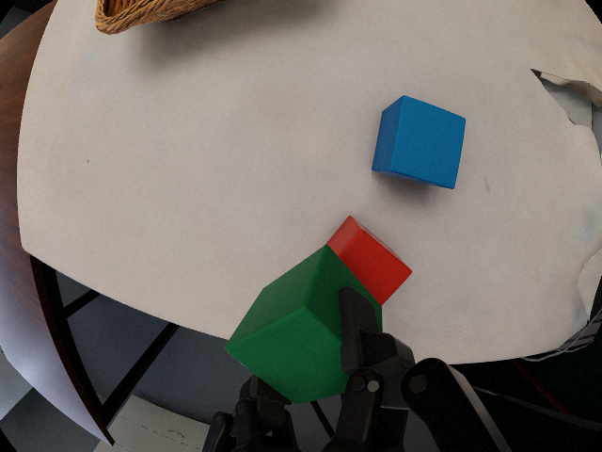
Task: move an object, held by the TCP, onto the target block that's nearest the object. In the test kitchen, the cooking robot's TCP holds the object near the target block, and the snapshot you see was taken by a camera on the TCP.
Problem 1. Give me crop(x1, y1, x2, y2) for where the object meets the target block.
crop(170, 50, 530, 410)
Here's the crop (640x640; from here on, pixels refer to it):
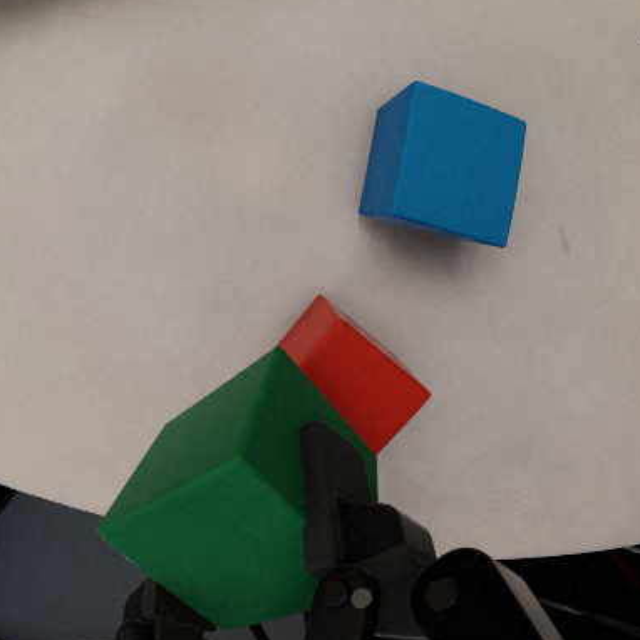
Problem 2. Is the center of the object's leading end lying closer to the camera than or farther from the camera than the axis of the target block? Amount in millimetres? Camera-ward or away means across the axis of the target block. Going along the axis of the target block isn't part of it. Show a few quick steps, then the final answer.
Leading end at (268, 442), target block at (345, 409)
Gap along the axis ≈ 24.7 mm
Pushed straight on, it lands at (266, 408)
Its miss has a component of 22.3 px closer to the camera
Scale that way ≈ 2.43 px/mm
Offset = 22.3 / 2.43 = 9.2 mm
Answer: 9.2 mm closer
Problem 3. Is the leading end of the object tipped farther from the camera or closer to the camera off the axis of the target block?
Closer
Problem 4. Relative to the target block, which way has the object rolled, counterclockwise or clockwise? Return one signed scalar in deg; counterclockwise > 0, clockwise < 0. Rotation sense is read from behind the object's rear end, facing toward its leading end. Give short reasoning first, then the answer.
Across its leading end, its midline runs from (216, 387) to (315, 489)
Matched to the target block, that would run from (207, 395) to (325, 483)
So it's rolled about 11° clockwise
Answer: -11
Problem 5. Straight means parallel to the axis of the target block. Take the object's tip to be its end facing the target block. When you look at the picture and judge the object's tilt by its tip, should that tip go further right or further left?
The tip should go further left.
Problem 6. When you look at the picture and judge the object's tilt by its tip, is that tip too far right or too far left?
The tip is too far right.
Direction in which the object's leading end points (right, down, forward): [0.24, -0.35, 0.90]
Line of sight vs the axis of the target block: 28 deg
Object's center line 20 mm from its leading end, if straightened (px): (270, 477)
